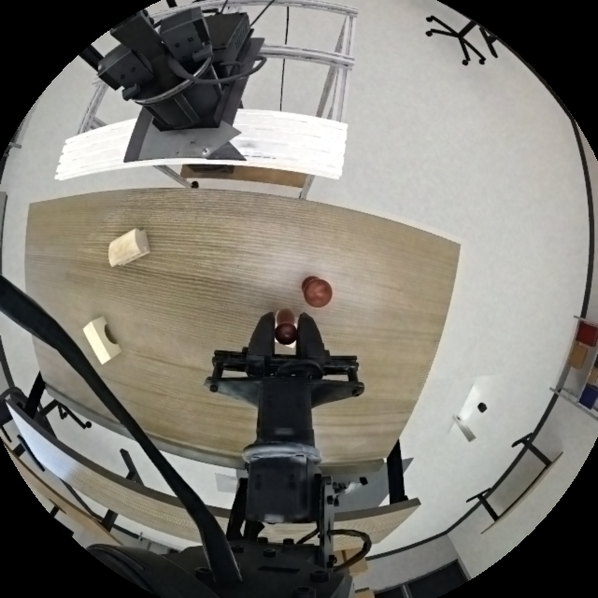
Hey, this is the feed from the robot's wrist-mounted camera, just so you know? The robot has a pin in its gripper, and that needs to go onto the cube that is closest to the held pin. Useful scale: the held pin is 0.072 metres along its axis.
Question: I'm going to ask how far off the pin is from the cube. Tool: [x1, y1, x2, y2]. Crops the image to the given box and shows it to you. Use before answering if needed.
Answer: [230, 250, 340, 360]
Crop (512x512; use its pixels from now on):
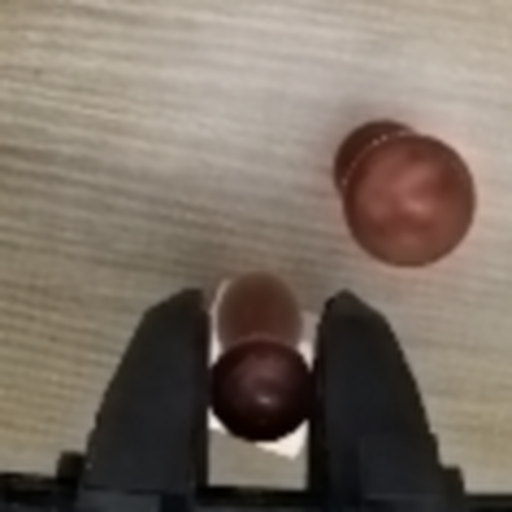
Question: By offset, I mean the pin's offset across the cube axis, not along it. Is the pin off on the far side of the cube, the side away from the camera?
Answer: No
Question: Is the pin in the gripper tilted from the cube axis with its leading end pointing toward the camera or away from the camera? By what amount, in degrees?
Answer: 2.8° away
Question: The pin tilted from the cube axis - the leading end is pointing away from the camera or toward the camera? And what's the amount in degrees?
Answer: 2.8° away
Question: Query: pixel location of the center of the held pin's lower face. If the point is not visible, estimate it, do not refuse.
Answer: [258, 305]
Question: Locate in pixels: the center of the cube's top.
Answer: [260, 387]
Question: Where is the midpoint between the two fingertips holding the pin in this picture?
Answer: [262, 339]
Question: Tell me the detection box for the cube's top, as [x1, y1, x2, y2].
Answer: [179, 309, 343, 461]
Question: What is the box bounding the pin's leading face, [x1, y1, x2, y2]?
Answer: [221, 268, 296, 341]
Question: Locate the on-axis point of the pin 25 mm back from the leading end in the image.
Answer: [259, 332]
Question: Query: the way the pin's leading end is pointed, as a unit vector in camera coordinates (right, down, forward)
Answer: [-0.06, -0.15, 0.99]
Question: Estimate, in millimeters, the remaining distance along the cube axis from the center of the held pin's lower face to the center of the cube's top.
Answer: Unclear at this size: roughly 0 to 17 mm. A closer look would settle it.
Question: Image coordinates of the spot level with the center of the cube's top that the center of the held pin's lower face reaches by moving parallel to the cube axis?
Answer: [258, 303]
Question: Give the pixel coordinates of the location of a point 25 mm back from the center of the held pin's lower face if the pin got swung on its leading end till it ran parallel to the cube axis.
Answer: [260, 338]
